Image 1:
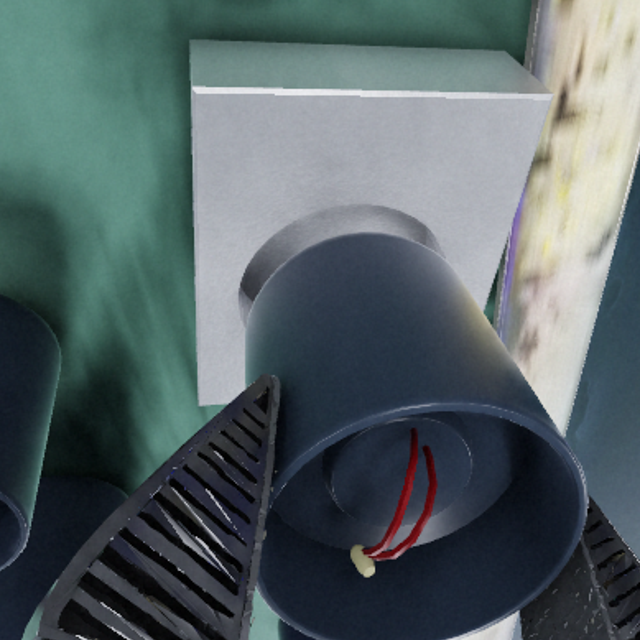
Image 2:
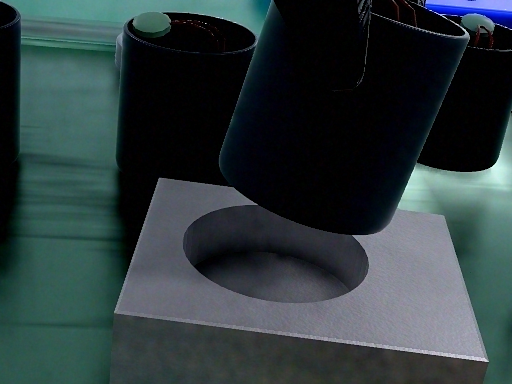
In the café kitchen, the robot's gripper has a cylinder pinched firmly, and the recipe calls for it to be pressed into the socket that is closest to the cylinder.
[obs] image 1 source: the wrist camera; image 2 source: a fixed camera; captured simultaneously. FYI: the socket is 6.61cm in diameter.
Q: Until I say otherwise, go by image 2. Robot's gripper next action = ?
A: Tilt the cylinder's tail end 11° left and 5° toward the camera, pivoting on its leading end. Shift the cylinder 6.1 mm left and 2.1 mm toward the camera. Then slide it straight in.

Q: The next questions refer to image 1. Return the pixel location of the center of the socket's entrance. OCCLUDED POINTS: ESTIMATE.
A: [345, 293]

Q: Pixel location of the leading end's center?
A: [359, 331]

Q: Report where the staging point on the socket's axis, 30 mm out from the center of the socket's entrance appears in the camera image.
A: [367, 365]

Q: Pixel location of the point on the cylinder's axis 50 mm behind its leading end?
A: [399, 464]

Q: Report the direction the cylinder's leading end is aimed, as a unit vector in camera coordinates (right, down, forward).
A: [-0.12, -0.42, 0.90]

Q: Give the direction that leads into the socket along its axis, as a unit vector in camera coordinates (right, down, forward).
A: [-0.18, -0.59, 0.79]

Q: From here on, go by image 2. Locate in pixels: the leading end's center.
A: [303, 191]

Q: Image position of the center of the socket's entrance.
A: [276, 249]

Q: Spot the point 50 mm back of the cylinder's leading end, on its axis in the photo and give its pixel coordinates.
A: [355, 55]

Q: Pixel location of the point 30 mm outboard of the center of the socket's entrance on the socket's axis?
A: [288, 173]

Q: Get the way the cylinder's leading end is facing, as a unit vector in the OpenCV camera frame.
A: [-0.32, 0.88, 0.36]

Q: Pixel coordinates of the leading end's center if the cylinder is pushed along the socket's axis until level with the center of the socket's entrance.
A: [293, 249]

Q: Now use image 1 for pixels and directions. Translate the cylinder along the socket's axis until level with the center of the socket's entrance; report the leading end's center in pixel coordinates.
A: [342, 278]
